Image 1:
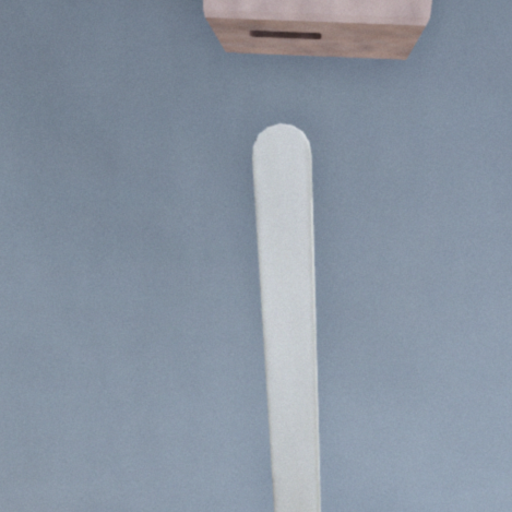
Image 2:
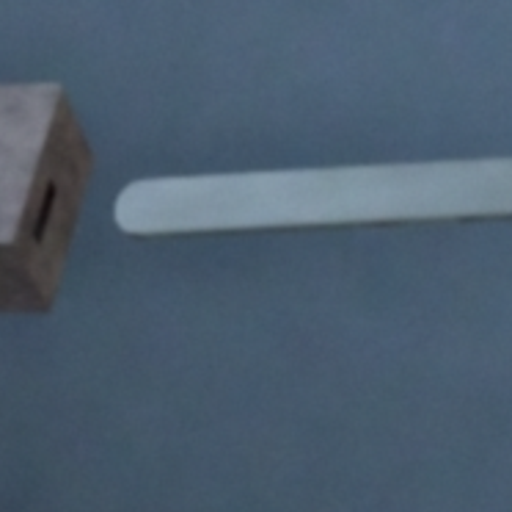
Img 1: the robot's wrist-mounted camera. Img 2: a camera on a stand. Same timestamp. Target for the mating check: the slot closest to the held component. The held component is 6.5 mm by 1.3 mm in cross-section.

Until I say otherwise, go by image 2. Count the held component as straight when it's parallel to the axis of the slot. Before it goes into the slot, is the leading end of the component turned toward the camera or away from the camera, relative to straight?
toward

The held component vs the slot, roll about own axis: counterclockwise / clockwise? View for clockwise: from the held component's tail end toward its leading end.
counterclockwise

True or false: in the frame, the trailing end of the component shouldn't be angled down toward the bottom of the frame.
False
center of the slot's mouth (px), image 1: (285, 34)
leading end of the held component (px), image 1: (280, 124)
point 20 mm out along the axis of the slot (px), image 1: (276, 240)
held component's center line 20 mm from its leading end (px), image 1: (288, 312)
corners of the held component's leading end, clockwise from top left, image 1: (253, 125), (304, 121), (307, 122), (256, 127)
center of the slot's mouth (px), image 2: (44, 212)
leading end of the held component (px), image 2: (116, 211)
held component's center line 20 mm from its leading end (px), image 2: (309, 199)
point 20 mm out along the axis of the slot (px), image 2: (229, 214)
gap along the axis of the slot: 8.1 mm
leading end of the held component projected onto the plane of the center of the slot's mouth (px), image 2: (43, 210)
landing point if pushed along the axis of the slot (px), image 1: (283, 33)

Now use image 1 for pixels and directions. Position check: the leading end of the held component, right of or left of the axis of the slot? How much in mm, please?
left, 0.1 mm

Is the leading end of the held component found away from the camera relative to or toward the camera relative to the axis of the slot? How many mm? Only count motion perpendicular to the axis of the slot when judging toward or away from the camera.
toward, 0.4 mm
